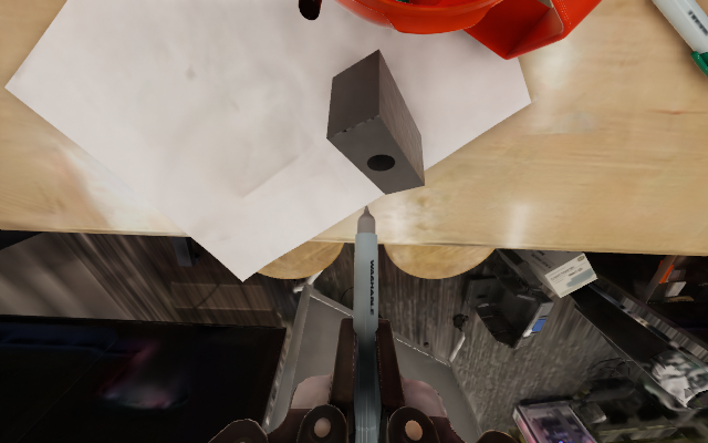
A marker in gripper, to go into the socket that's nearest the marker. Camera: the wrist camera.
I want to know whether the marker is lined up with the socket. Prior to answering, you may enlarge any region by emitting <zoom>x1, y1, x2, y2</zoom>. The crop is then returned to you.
<zoom>250, 90, 440, 280</zoom>
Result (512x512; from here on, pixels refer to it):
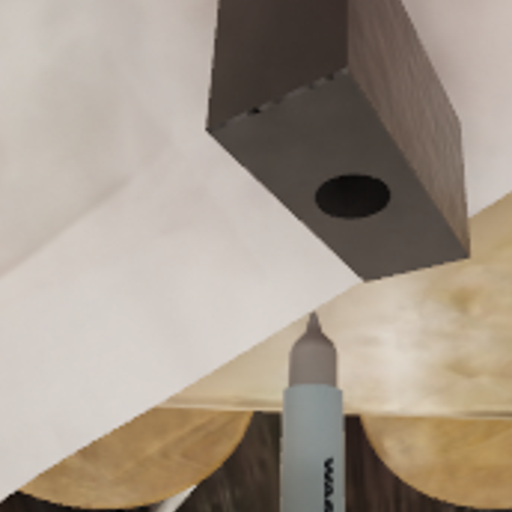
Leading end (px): [313, 312]
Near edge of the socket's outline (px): [353, 174]
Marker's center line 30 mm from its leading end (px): [312, 481]
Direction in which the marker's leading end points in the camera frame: [0.03, -0.95, 0.30]
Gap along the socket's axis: 28.8 mm
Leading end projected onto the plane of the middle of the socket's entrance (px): [316, 178]
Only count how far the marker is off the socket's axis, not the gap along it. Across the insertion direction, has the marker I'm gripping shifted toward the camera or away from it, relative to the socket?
It has shifted toward the camera.
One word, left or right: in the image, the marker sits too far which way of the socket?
left
